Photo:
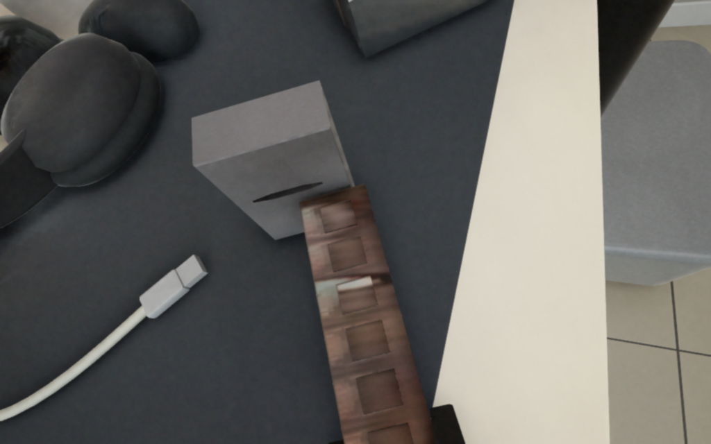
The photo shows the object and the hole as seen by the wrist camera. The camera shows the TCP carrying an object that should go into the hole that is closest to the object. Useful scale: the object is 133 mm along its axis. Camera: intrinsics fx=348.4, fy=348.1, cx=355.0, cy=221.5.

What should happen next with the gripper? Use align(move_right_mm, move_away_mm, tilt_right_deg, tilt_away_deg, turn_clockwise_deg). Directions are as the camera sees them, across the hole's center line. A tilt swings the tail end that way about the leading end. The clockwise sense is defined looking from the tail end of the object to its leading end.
align(-17.3, -3.9, -1, -1, 0)
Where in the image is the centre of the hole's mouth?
[287, 192]
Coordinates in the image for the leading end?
[331, 193]
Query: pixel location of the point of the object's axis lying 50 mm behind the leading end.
[360, 315]
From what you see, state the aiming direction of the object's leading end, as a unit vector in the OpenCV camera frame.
[-0.23, -0.89, 0.39]
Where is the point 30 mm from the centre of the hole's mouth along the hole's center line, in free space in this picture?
[298, 263]
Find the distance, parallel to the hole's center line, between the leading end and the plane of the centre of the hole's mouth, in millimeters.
1.7 mm
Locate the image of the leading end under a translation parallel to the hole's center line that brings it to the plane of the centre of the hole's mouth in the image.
[331, 189]
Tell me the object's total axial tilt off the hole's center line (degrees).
1 degree
